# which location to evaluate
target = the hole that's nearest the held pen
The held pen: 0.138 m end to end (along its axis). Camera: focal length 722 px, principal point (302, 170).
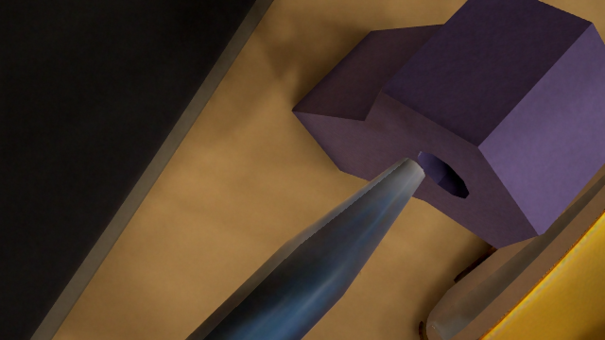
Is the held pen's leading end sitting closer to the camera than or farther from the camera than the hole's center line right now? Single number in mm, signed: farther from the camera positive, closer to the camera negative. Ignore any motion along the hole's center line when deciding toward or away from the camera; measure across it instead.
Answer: -5.8

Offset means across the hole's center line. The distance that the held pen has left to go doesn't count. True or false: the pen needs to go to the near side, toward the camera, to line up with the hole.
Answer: False

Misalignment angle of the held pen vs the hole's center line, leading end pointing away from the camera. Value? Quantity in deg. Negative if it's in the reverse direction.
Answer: +7

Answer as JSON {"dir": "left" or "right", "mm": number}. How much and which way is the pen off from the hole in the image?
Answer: {"dir": "left", "mm": 3.6}

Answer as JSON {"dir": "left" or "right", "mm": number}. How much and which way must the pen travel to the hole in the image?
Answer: {"dir": "right", "mm": 3.6}
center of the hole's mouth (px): (442, 175)
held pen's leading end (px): (413, 168)
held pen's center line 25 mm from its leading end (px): (285, 304)
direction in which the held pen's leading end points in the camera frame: [0.67, -0.67, 0.32]
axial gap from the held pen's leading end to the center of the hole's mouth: 4.0 mm
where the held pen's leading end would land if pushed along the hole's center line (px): (433, 147)
